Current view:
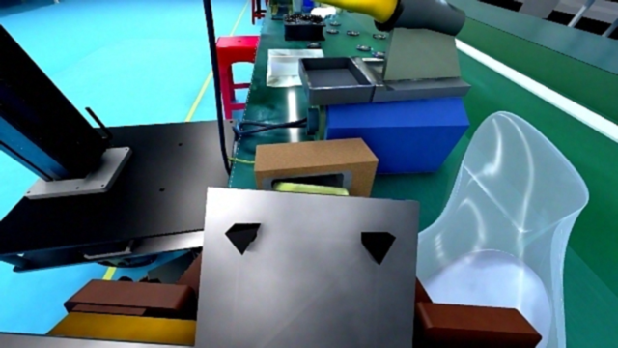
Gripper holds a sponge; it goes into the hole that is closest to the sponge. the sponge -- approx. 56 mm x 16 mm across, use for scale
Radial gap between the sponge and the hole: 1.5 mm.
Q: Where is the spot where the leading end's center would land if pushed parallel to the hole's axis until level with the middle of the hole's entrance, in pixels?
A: [308, 183]
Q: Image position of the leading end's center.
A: [310, 191]
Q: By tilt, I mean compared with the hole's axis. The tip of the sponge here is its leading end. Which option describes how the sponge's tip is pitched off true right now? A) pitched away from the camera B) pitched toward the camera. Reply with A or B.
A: A
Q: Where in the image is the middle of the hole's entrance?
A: [308, 185]
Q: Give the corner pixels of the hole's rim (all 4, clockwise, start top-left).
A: [270, 179], [344, 173], [341, 190], [273, 197]
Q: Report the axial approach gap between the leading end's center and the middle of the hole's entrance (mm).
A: 10.2 mm
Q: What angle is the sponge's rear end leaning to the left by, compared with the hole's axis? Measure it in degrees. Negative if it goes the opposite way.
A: +13
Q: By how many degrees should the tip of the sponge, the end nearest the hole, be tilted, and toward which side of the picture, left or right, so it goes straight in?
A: 13° to the left
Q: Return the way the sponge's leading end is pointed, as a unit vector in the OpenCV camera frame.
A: [0.07, -0.58, 0.81]
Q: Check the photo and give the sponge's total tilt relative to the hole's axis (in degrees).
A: 13 deg
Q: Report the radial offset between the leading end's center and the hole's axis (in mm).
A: 2.3 mm
